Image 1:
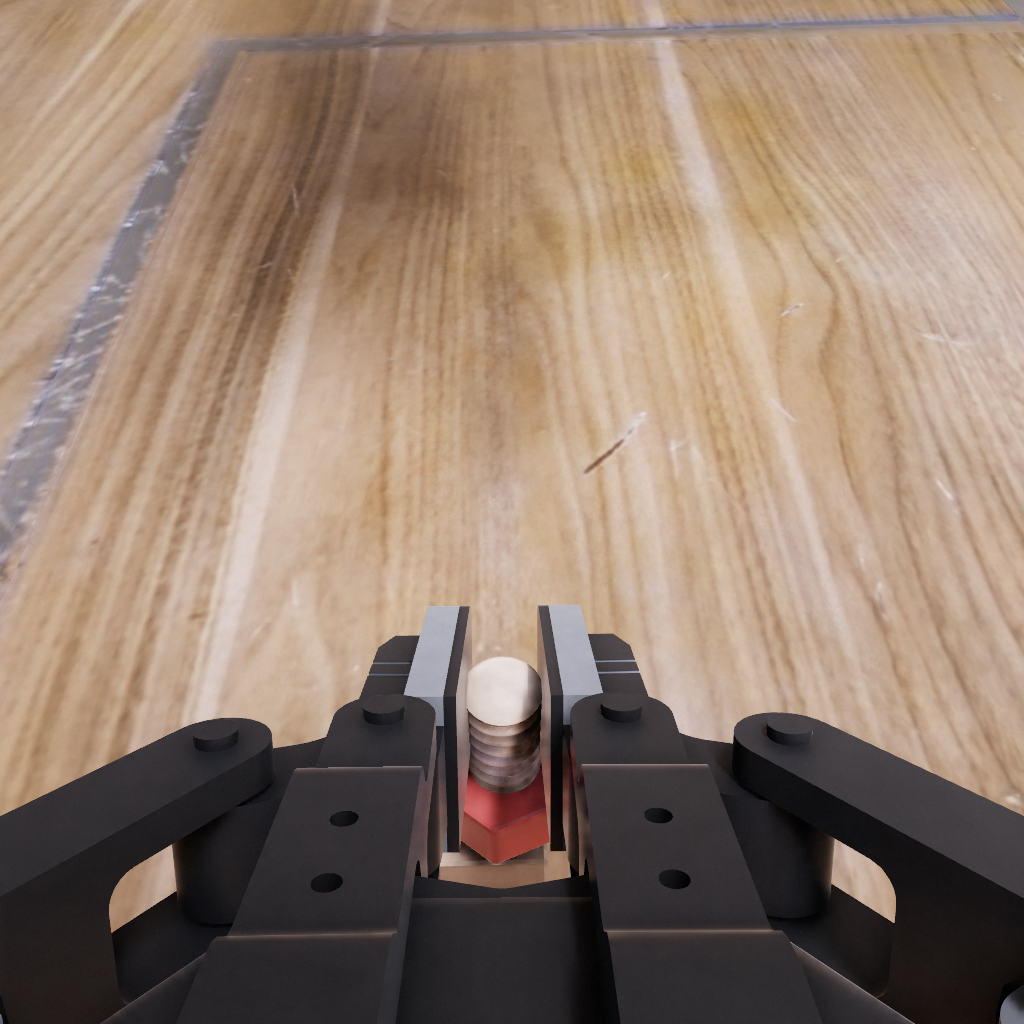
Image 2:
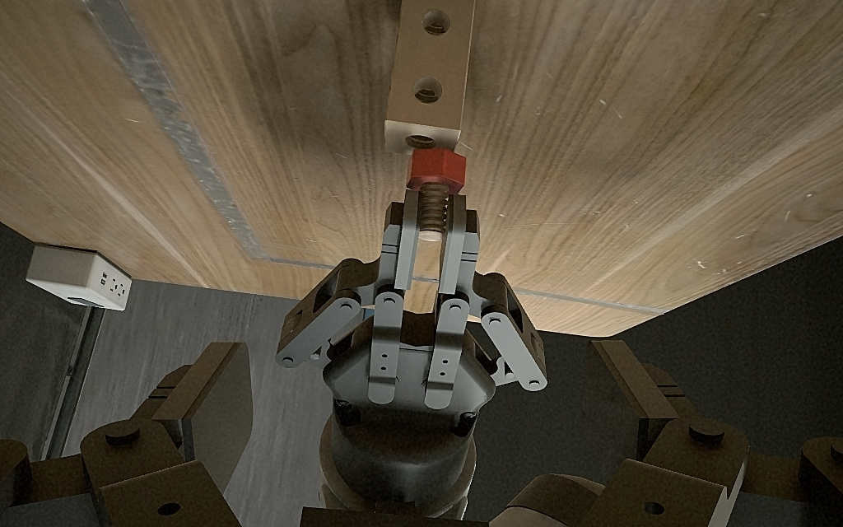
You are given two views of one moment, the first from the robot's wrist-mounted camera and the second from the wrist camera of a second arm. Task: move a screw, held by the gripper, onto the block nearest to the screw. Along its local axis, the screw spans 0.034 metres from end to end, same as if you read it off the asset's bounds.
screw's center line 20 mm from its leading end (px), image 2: (433,204)
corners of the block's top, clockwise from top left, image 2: (384,121), (461,131), (452,161), (383,152)
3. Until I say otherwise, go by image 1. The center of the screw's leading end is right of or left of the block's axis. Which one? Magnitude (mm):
7.2 mm right
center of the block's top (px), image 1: (462,784)
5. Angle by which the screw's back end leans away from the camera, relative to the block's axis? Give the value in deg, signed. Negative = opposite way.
-1
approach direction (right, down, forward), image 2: [0.11, -0.96, 0.25]
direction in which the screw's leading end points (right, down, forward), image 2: [0.09, -0.97, 0.24]
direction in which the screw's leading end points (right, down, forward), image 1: [0.00, 0.69, 0.72]
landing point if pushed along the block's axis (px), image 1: (505,807)
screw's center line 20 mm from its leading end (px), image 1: (503,735)
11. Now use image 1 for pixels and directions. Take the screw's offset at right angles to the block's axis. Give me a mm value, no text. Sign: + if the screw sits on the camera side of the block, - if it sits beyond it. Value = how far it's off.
5.4
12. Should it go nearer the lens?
No
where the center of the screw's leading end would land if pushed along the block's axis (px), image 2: (438,149)
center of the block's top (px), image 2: (420,142)
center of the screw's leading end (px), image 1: (504,795)
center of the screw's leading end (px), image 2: (437,158)
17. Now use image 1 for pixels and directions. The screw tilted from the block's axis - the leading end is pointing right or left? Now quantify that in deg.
1 deg left
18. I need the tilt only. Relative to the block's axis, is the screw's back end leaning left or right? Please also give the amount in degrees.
1 deg right
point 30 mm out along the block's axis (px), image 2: (411,211)
